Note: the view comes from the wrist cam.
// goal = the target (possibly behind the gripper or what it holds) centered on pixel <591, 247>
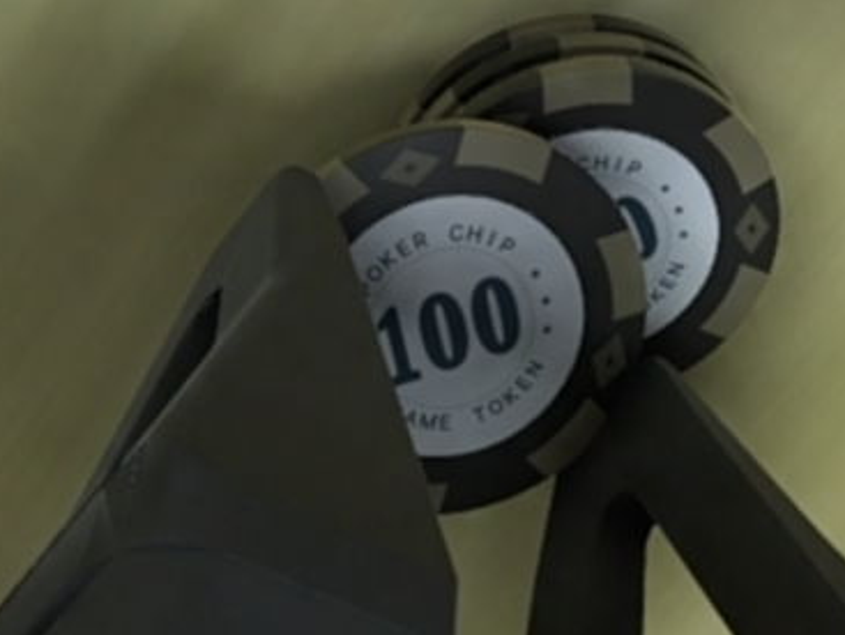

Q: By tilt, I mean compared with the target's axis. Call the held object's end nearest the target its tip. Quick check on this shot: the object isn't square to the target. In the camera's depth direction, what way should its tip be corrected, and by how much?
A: Toward the camera, 9°
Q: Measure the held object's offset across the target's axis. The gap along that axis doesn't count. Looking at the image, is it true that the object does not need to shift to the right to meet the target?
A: No
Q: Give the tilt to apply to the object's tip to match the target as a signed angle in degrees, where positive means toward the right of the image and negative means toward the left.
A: +10°
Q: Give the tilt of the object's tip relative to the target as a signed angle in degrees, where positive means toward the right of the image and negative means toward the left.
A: -10°
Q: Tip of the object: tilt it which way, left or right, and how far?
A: 10° to the right
